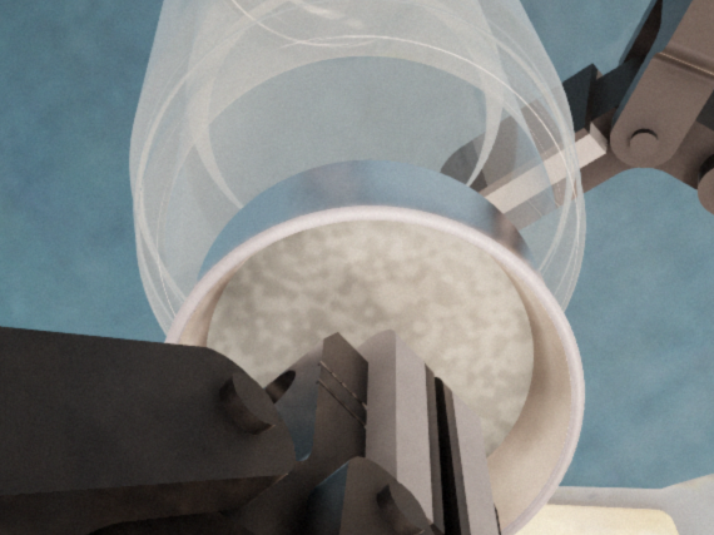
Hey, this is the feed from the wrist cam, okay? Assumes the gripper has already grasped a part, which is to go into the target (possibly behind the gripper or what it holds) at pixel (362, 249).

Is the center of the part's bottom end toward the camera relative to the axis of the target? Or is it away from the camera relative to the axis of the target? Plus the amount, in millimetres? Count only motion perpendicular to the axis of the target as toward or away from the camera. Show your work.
Leading end at (369,330), target at (362,249)
Gap along the axis ≈ 10.3 mm
Pushed straight in, it lands at (364,294)
Its miss has a component of 44.9 px away from the camera
Scale that way ≈ 6.48 px/mm
Offset = 44.9 / 6.48 = 6.9 mm
So: away, 6.9 mm
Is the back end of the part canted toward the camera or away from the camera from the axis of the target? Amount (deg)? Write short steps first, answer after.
If it were straight, the part would be seen about 30° from end-on
It's seen about 25° from end-on
Its back end leans 30 - 25 = 5° toward the camera, so its leading end points away from the camera
So: toward, 5°
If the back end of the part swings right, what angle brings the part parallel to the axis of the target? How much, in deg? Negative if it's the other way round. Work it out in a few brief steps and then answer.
Leading end at (369,330)
10 mm back along its center line: (370,364)
If it were straight, that would be at (374,369)
The difference has a component of 4.0 px left
At about 7.92 px/mm, that's 4.0 / 7.92 = 0.5 mm
Its back end leans asin(0.5 / 10) = 3° that way, so its leading end points right
So: 3
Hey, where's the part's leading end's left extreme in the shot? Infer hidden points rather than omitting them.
(192,350)
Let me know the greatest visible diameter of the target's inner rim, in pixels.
396 px
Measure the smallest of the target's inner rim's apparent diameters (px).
354 px
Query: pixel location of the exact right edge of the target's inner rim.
(559,222)
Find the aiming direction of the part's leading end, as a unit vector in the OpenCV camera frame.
[-0.01, -0.45, 0.89]
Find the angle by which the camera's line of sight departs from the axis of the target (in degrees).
26°
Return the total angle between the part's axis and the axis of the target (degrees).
5°
